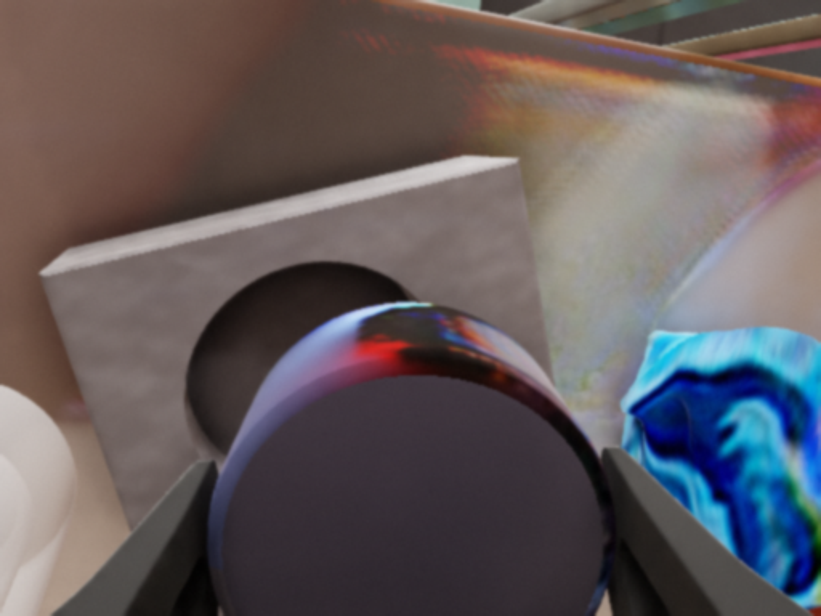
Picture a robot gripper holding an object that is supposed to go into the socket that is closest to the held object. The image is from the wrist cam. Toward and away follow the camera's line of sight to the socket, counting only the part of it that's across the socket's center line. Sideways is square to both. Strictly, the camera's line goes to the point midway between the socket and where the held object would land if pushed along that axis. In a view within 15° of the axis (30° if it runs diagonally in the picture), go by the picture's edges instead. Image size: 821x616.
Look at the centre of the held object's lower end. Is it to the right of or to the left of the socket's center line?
right
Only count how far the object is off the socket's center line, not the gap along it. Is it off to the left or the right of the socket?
right
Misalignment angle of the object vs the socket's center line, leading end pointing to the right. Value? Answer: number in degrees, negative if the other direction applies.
12
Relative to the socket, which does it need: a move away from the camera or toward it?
toward
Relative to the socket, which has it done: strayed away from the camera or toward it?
away
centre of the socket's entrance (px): (323, 393)
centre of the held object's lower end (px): (406, 459)
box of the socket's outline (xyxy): [184, 261, 449, 516]
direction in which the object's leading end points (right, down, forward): [-0.04, -0.23, 0.97]
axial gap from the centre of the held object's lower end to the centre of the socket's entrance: 39 mm
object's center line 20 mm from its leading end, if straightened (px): (437, 506)
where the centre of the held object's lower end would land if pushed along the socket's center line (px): (364, 395)
